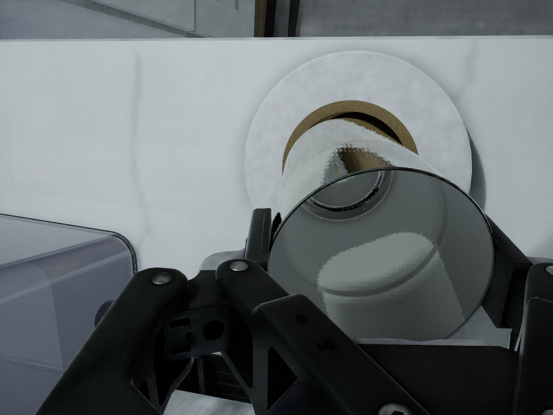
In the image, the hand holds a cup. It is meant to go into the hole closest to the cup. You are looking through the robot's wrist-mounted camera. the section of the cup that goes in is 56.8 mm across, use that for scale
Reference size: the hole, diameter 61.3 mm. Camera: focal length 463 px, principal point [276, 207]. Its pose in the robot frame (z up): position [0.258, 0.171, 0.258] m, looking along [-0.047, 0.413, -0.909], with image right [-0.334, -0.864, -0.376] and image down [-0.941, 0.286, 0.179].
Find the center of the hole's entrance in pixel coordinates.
[347, 171]
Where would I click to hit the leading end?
[339, 169]
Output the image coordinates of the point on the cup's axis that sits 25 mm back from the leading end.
[346, 187]
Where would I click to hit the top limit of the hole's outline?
[348, 110]
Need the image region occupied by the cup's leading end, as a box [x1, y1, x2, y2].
[290, 121, 388, 213]
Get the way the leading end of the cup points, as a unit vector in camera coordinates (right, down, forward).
[0.00, -0.39, 0.92]
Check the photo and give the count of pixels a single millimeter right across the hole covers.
1.9
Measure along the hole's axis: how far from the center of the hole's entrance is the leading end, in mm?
Can't tell exactly from nearly end-on: roughly 0 to 17 mm. A side view would help.
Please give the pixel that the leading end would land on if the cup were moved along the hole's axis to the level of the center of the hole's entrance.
[345, 166]
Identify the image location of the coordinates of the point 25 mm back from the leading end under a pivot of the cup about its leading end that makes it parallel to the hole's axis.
[325, 175]
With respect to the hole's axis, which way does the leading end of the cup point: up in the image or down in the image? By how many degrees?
11.8° up
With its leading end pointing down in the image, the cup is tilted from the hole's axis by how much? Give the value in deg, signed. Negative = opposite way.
-11.8
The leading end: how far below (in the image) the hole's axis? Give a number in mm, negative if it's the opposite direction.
-2
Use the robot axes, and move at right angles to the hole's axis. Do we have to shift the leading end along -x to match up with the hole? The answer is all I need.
Yes
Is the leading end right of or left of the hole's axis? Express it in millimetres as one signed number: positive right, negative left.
-1
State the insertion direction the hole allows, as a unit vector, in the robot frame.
[0.00, 0.00, -1.00]
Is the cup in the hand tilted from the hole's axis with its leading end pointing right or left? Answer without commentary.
Left
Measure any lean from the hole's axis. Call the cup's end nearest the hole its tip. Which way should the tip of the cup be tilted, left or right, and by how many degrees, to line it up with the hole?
Right, 21.4 degrees
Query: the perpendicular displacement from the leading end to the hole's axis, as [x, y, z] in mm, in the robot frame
[-2.3, -0.1, 0.0]
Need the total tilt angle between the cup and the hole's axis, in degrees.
24.7
